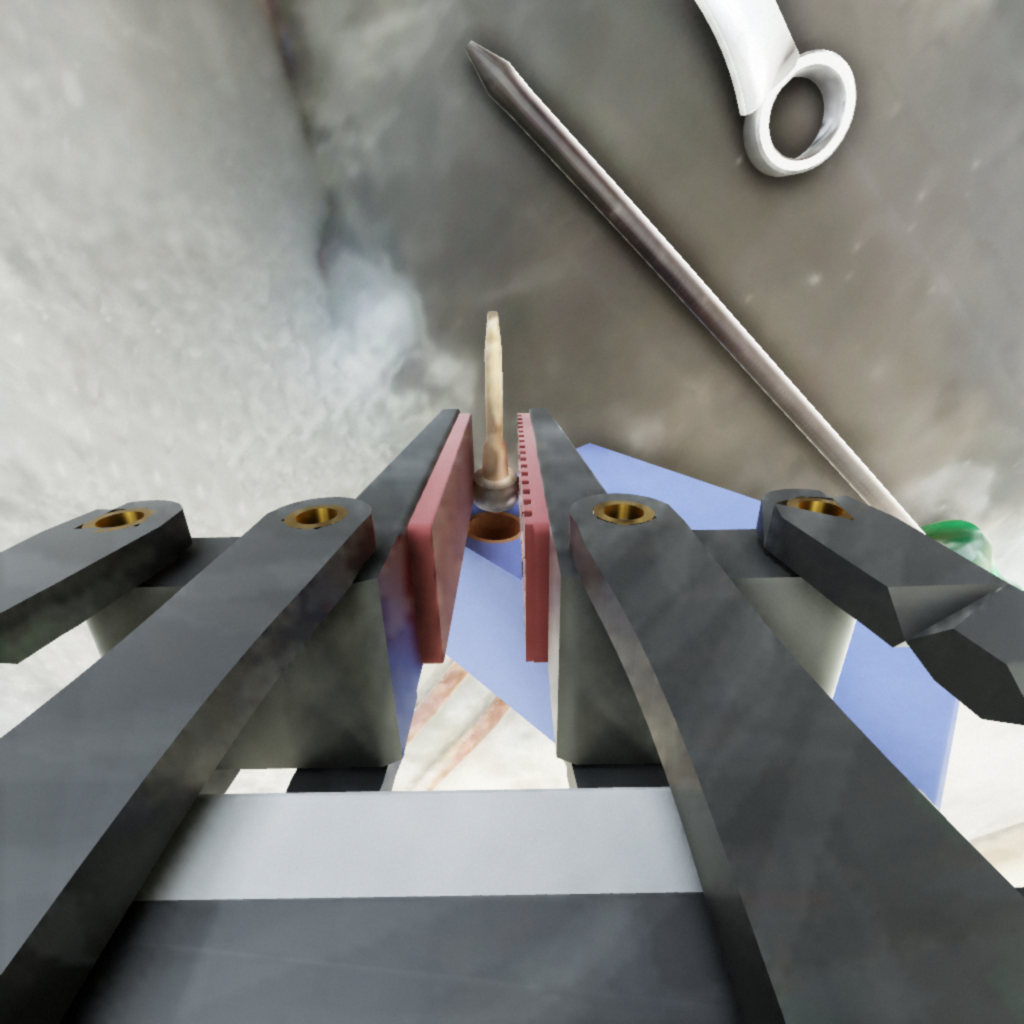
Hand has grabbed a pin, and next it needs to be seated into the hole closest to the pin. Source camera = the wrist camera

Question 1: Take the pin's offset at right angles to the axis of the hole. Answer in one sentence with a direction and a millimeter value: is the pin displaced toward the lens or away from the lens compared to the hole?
It is displaced 5 mm away from the lens.
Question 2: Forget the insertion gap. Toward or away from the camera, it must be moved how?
Toward the camera
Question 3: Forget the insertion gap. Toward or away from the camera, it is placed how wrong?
Too far away from the camera
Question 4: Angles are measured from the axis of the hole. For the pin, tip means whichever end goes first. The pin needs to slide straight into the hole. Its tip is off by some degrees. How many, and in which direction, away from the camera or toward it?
11 degrees, away from the camera.
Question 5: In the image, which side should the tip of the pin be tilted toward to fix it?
Left
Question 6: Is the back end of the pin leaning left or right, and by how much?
Left, 2°
